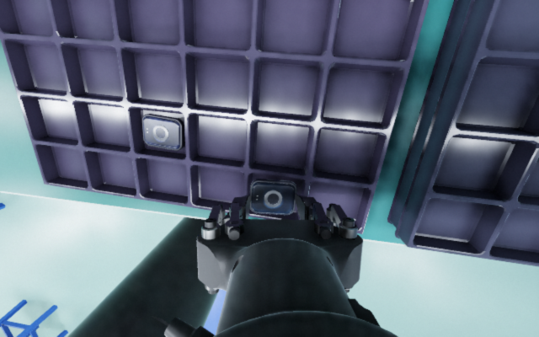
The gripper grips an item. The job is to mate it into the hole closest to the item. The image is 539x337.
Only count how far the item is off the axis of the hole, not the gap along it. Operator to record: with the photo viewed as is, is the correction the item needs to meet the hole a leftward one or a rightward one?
Rightward
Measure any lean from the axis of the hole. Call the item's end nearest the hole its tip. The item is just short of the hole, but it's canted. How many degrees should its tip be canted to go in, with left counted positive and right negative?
-7.8°
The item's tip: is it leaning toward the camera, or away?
away
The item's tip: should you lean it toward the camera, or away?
toward
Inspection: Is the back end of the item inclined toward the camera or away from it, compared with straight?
The back end is inclined 8.3° toward the camera.
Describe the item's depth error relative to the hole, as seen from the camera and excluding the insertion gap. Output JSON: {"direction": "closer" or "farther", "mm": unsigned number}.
{"direction": "closer", "mm": 7.1}
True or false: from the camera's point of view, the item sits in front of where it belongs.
True
